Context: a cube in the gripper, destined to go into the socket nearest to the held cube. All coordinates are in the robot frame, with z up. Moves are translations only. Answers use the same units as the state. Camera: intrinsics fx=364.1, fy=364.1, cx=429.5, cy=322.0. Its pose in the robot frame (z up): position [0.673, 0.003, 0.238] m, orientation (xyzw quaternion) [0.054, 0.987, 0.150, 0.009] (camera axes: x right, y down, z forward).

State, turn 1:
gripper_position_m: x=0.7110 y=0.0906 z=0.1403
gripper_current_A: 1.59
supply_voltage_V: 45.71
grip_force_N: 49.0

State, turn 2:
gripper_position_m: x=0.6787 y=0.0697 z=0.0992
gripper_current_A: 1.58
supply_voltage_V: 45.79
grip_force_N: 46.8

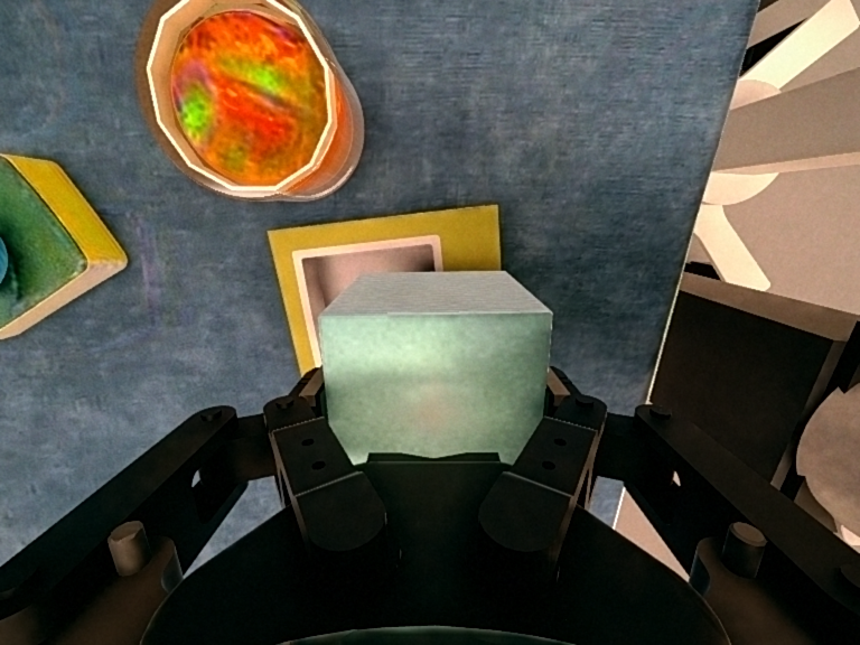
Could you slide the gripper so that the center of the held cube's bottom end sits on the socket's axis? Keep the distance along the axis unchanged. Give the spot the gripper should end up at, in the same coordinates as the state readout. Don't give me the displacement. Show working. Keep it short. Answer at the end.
Now at x=0.6787 y=0.0697 z=0.0992
Move by x=0.0317 y=-0.0096 z=0.0000
x: 0.6787 + 0.0317 = 0.7104
y: 0.0697 - 0.0096 = 0.0601
z: 0.0992 + 0.0000 = 0.0992
=> x=0.7104 y=0.0601 z=0.0992
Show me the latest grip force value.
46.8 N
